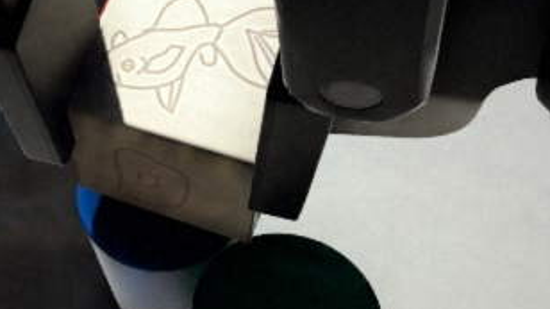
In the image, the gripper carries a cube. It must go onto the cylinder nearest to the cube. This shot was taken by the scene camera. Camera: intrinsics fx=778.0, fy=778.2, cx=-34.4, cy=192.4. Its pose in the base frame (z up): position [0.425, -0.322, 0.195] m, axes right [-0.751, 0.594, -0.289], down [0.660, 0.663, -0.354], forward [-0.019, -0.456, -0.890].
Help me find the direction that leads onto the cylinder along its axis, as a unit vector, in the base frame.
[0.00, 0.00, -1.00]

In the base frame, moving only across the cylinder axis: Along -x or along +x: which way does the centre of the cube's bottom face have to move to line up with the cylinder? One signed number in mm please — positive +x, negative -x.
10

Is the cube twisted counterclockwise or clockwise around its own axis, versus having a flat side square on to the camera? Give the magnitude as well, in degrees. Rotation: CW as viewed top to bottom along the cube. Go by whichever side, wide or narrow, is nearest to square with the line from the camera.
21° clockwise

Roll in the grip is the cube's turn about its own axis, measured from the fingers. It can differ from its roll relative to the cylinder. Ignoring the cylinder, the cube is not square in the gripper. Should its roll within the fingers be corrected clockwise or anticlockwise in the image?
Anticlockwise

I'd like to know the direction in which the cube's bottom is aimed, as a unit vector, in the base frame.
[0.06, 0.03, -1.00]

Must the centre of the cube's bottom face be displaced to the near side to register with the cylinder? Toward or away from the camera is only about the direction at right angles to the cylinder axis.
Yes

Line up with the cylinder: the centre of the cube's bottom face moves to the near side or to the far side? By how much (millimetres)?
7 mm to the near side

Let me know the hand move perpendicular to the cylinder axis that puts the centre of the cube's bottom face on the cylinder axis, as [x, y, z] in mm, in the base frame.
[9.8, 1.7, 0.0]

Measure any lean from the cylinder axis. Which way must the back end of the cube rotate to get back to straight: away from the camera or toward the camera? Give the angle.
Toward the camera, 3°

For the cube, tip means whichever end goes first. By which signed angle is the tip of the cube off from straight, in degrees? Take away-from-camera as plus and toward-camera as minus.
-3°
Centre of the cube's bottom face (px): [191, 143]
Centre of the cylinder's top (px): [158, 190]
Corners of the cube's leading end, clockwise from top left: [142, 55], [306, 97], [248, 245], [80, 188]
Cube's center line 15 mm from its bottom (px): [191, 100]
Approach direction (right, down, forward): [0.29, 0.35, 0.89]
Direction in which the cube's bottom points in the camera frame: [0.26, 0.41, 0.88]
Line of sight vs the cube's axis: 28°
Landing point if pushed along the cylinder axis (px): [192, 148]
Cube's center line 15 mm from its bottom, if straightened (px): [189, 105]
